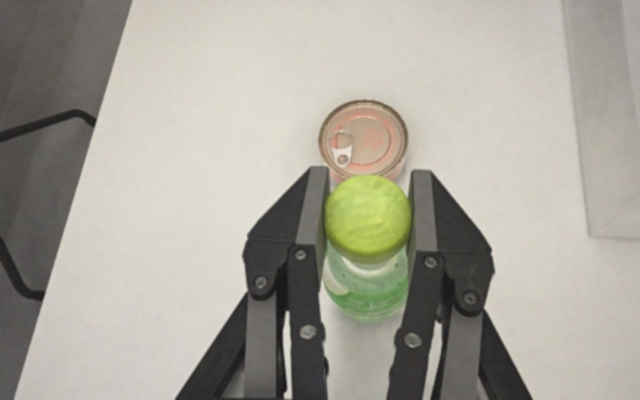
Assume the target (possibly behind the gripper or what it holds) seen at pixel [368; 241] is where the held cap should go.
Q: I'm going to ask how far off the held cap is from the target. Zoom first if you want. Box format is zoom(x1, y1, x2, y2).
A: zoom(280, 150, 440, 310)
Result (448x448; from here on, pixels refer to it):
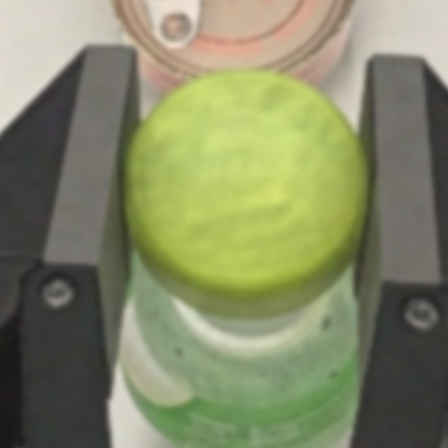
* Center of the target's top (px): [249, 254]
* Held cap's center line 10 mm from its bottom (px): [244, 178]
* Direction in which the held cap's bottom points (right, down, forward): [0.11, 0.39, 0.91]
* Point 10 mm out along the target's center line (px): [248, 241]

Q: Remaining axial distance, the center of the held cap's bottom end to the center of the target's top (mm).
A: Can't tell exactly when looking along the axis: roughly 49 to 72 mm. A side view would help.
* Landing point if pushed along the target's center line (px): [251, 289]
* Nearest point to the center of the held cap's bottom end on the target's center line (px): [242, 161]
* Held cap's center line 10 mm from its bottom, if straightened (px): [243, 184]

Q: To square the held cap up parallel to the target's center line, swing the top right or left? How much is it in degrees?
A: 0°

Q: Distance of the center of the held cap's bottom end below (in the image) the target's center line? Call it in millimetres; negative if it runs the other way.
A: 6

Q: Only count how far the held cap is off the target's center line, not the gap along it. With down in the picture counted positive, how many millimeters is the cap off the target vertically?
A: 6 mm

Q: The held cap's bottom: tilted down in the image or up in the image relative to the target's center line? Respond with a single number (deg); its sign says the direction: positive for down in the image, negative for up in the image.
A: 5

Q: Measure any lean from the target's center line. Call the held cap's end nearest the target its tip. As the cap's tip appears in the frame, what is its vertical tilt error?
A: Tip tilted down
